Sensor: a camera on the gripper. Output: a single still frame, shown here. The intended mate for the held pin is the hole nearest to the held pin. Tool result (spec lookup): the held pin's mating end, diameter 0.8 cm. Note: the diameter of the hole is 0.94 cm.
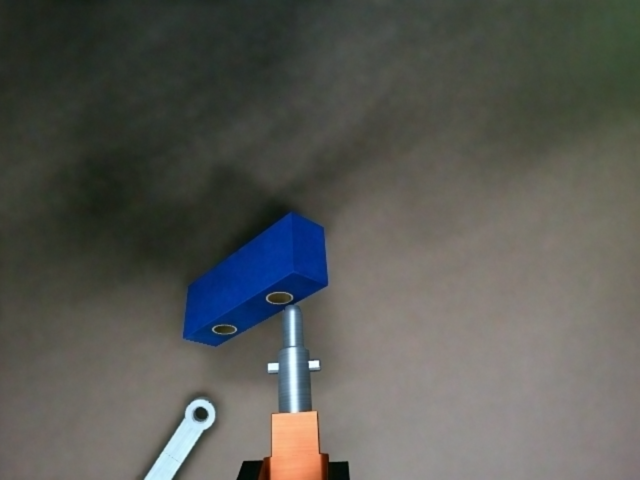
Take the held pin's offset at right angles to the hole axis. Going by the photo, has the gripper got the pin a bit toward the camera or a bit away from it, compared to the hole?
A bit away from the camera, 1.8 mm.

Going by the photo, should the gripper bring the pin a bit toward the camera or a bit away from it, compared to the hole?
A bit toward the camera, 1.8 mm.

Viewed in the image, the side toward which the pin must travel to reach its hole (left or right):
Left

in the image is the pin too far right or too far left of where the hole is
too far right

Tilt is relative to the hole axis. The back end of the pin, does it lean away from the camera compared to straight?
Yes

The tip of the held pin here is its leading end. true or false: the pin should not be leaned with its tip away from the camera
false

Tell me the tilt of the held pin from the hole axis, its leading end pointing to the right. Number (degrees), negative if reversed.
0

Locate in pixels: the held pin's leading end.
(292, 306)

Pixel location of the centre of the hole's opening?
(279, 298)

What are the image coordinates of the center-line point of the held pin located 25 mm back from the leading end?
(294, 369)

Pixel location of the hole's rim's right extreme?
(291, 297)

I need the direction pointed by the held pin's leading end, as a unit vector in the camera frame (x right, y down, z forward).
[-0.06, -0.87, 0.49]

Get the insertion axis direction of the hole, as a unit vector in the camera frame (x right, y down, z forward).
[-0.06, -0.83, 0.55]

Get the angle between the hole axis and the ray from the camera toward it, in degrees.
63

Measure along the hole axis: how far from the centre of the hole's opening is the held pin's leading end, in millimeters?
3.1 mm

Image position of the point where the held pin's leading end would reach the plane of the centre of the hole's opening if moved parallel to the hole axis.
(292, 299)

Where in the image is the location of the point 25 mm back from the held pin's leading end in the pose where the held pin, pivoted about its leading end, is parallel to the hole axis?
(294, 368)

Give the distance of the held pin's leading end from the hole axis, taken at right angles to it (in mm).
5.3
